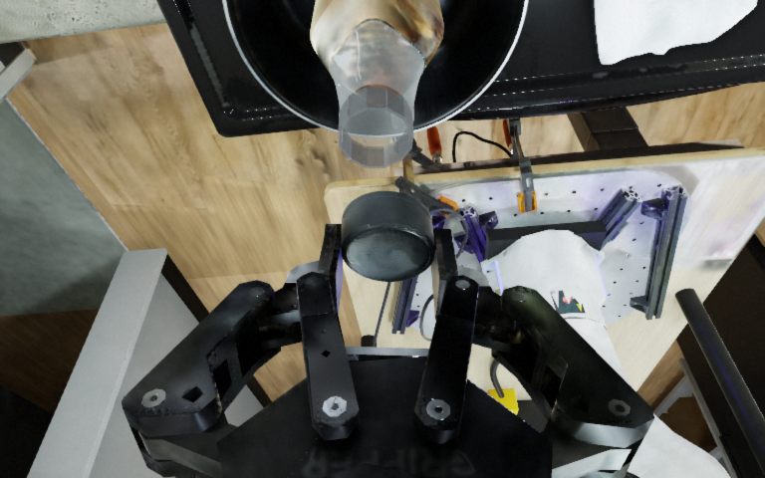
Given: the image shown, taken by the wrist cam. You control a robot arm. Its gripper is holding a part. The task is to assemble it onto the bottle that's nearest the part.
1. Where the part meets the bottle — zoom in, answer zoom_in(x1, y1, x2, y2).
zoom_in(250, 50, 500, 300)
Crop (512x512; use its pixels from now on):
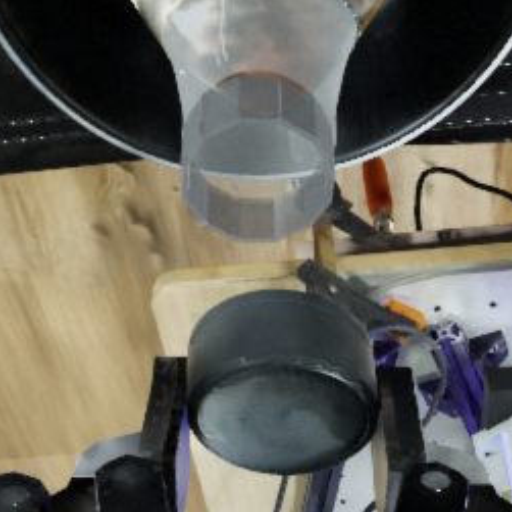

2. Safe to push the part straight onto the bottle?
Not yet. Move the part 4 mm to the left and 20 mm toward the viewer. Then push it straight on.

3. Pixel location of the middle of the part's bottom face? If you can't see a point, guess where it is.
(280, 352)

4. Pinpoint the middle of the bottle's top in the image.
(257, 184)

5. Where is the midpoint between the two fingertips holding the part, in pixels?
(281, 398)

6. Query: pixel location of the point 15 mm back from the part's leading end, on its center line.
(282, 406)

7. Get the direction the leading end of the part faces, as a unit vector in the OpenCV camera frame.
[-0.01, -0.76, 0.64]

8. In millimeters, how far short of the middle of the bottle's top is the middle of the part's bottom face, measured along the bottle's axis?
32 mm

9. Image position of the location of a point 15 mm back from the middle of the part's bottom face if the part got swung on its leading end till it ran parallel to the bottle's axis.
(282, 406)

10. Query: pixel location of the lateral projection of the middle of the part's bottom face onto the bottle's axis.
(258, 284)

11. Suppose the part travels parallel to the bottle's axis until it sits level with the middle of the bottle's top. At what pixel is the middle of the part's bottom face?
(278, 252)
